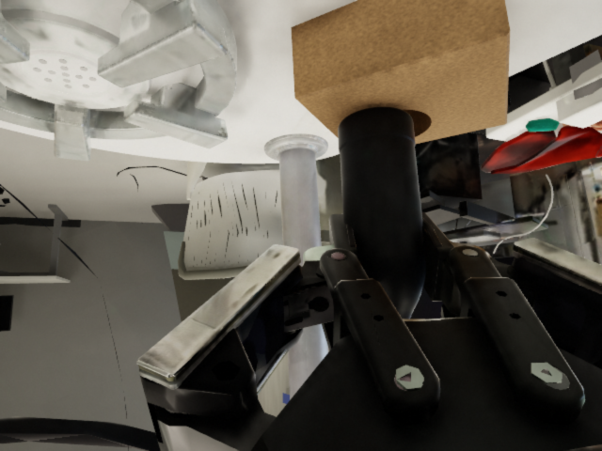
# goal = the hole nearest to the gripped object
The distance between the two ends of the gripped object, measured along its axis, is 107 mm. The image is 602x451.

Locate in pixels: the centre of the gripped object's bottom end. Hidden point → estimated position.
(374, 123)

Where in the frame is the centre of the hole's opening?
(391, 128)

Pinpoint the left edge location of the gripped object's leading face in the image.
(337, 128)

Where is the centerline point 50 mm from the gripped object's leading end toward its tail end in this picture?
(383, 237)

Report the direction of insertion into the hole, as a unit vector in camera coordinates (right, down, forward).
[-0.05, -0.98, 0.19]

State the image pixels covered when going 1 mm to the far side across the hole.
0.9

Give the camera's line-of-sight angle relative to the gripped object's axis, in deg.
65°

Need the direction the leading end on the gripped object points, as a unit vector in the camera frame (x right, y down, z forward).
[-0.03, -0.98, 0.19]

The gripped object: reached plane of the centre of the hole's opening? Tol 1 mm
Yes

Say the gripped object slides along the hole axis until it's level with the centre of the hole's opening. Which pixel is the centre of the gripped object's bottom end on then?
(374, 121)

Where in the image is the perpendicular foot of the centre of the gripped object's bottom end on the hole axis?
(391, 129)

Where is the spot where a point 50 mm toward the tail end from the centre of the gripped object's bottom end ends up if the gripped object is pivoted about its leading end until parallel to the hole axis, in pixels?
(385, 237)

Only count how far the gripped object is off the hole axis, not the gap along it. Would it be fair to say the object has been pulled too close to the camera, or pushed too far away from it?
pulled

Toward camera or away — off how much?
10.0 mm toward the camera.

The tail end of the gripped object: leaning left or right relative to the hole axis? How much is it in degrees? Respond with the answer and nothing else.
Left, 1°

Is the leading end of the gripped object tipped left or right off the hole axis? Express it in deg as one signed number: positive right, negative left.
1
